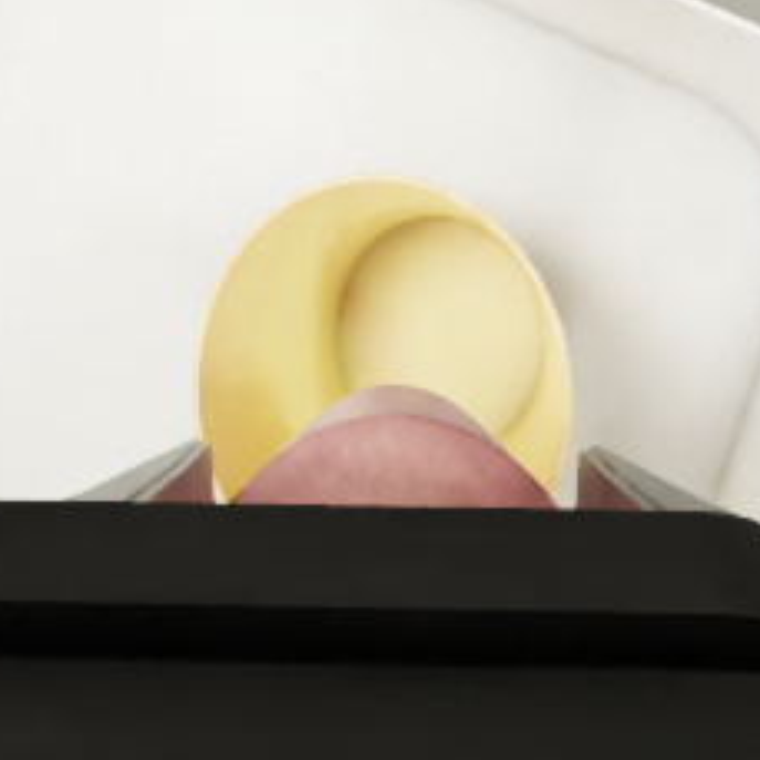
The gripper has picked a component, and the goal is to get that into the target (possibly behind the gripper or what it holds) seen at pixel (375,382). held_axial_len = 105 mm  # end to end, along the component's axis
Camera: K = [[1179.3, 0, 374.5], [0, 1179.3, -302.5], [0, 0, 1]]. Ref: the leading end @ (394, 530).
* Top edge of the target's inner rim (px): (375, 180)
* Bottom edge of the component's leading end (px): (395, 692)
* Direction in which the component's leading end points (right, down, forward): [0.02, 0.48, 0.88]
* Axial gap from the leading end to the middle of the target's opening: 1.85 cm
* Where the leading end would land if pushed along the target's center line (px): (414, 501)
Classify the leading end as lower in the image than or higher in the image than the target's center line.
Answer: Lower
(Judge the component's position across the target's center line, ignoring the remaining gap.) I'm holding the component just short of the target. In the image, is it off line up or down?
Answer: down
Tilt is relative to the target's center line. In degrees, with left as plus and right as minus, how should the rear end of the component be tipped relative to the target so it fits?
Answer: +11°
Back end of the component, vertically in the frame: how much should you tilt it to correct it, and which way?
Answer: 8°, down
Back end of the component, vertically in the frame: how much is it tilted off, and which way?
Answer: 8°, up
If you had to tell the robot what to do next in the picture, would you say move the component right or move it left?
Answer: I'd say move it left.
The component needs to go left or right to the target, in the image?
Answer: Left
